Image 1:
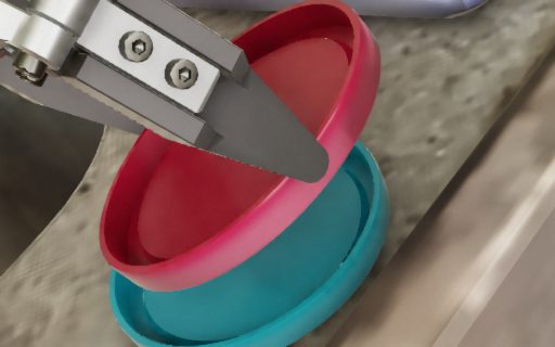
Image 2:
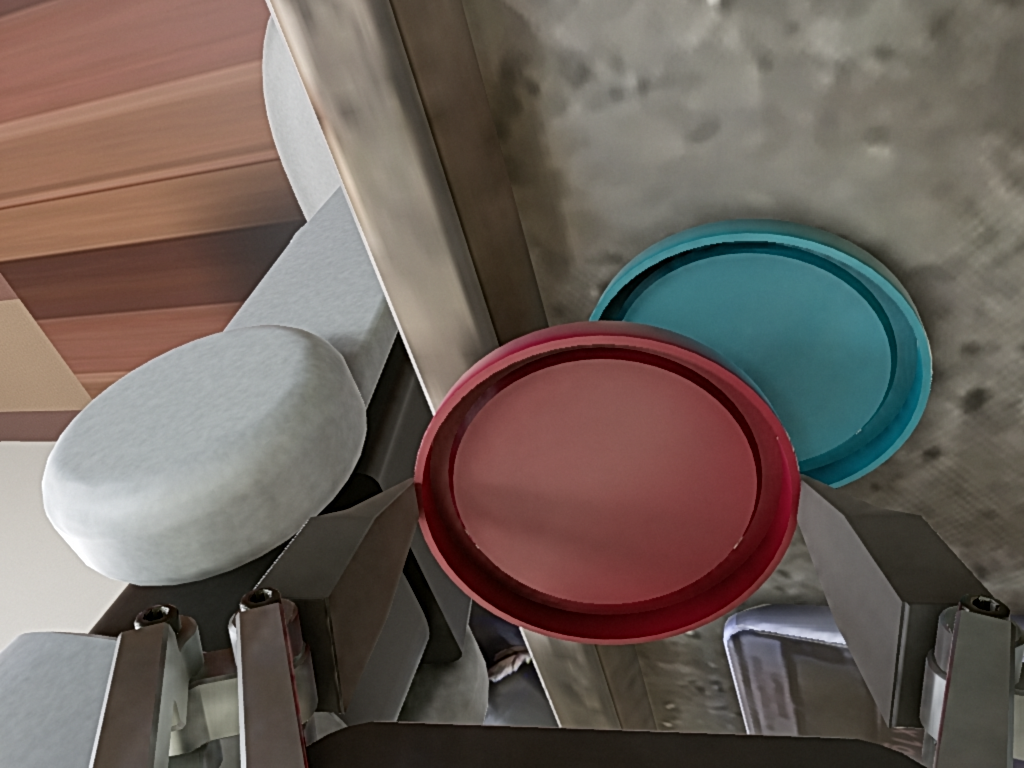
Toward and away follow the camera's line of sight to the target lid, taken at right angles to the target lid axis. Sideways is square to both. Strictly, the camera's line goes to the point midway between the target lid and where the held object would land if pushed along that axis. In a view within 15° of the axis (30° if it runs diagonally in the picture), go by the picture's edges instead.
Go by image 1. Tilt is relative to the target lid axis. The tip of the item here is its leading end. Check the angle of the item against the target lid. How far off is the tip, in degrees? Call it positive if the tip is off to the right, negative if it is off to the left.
+12.7°
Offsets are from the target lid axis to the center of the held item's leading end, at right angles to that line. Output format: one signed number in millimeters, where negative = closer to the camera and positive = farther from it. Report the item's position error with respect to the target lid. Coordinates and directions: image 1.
-25.4
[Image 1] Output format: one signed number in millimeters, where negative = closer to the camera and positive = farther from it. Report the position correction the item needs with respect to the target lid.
25.4
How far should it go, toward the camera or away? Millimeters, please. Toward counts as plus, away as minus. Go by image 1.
-25.4 mm
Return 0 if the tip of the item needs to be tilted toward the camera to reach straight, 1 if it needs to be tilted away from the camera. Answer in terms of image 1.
1
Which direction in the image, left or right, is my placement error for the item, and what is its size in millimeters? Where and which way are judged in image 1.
Right, 12.4 mm
